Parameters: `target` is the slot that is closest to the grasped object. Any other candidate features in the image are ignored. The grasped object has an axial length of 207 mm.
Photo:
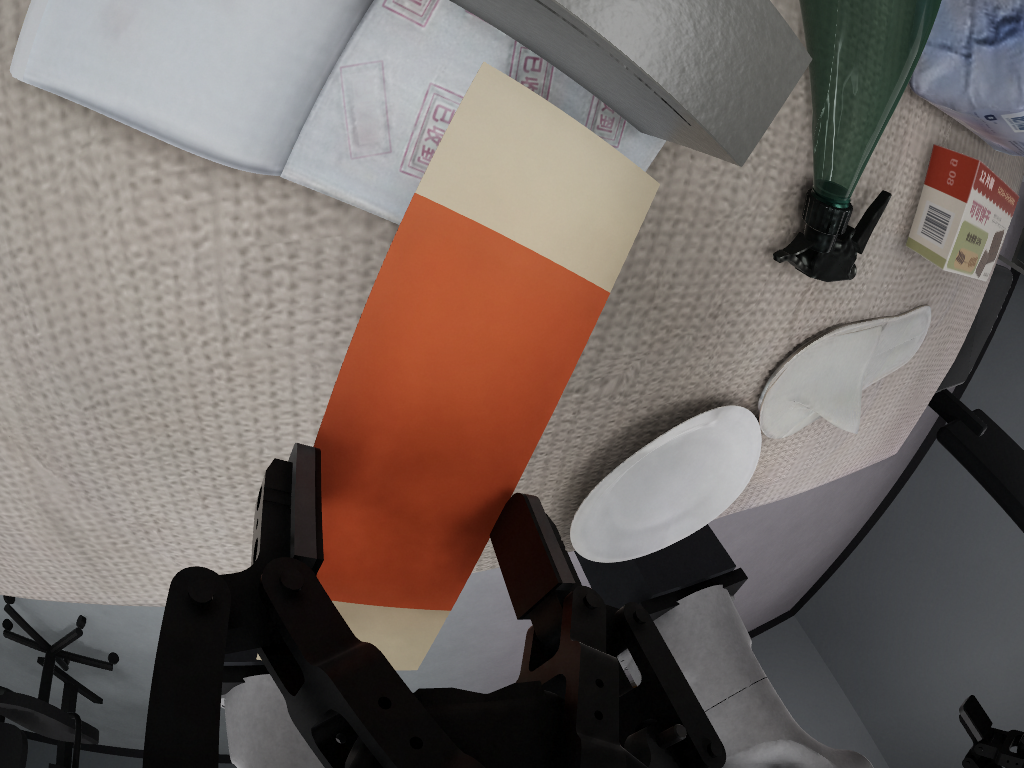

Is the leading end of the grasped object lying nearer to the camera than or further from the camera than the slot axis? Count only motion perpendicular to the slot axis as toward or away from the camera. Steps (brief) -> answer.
Leading end at (582, 125), slot at (619, 62)
Gap along the axis ≈ 24.6 mm
Pushed straight in, it lands at (627, 59)
Its miss has a component of 6.4 px nearer to the camera
Scale that way ≈ 0.94 px/mm
Offset = 6.4 / 0.94 = 6.8 mm
=> nearer
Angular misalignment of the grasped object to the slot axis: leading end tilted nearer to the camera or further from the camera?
further
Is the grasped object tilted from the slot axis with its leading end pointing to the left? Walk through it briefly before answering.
Leading end at (582, 125)
50 mm back along its center line: (508, 280)
If it were straight, that would be at (491, 267)
The difference has a component of 20.1 px to the right
At about 3.47 px/mm, that's 20.1 / 3.47 = 5.8 mm
Its tail end leans asin(5.8 / 50) = 7° that way, so its leading end points to the left
=> yes
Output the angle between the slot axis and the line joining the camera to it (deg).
73°
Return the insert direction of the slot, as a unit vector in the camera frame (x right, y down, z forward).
[0.52, -0.76, -0.38]
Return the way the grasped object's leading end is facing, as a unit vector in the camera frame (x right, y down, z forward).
[0.42, -0.89, -0.17]
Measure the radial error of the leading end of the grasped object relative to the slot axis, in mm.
7.0 mm
